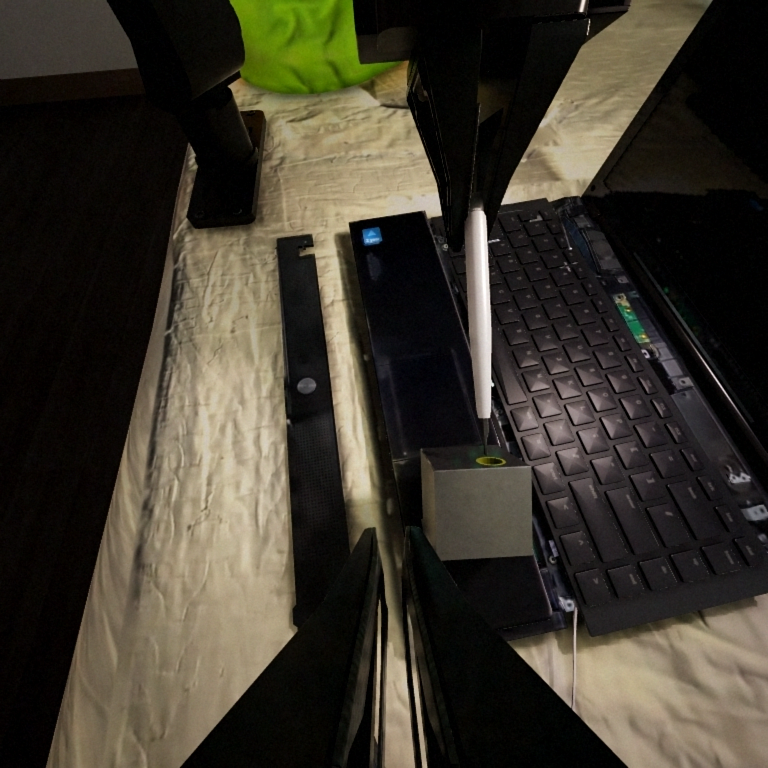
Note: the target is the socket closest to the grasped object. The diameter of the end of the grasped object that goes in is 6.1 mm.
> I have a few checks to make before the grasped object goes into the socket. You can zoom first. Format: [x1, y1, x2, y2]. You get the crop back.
[420, 390, 520, 490]
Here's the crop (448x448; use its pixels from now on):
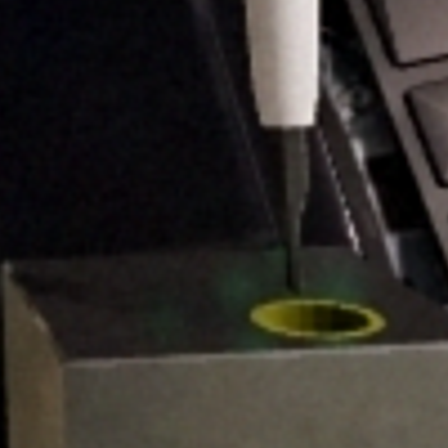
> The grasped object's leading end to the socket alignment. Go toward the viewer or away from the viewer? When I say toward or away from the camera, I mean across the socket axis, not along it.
away
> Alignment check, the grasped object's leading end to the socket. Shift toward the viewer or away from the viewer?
away
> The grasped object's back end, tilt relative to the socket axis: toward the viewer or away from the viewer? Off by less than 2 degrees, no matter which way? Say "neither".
away
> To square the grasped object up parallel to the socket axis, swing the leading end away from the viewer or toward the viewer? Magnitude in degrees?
away, 4.2 degrees
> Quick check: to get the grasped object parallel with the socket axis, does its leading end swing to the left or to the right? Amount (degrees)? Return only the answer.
left, 1.2 degrees
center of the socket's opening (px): (316, 318)
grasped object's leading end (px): (295, 301)
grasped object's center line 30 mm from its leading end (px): (282, 23)
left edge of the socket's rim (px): (262, 315)
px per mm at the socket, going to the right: 9.6
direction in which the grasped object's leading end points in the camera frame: [0.04, 1.00, -0.03]
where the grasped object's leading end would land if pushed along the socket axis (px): (295, 325)
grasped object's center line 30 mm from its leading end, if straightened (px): (288, 24)
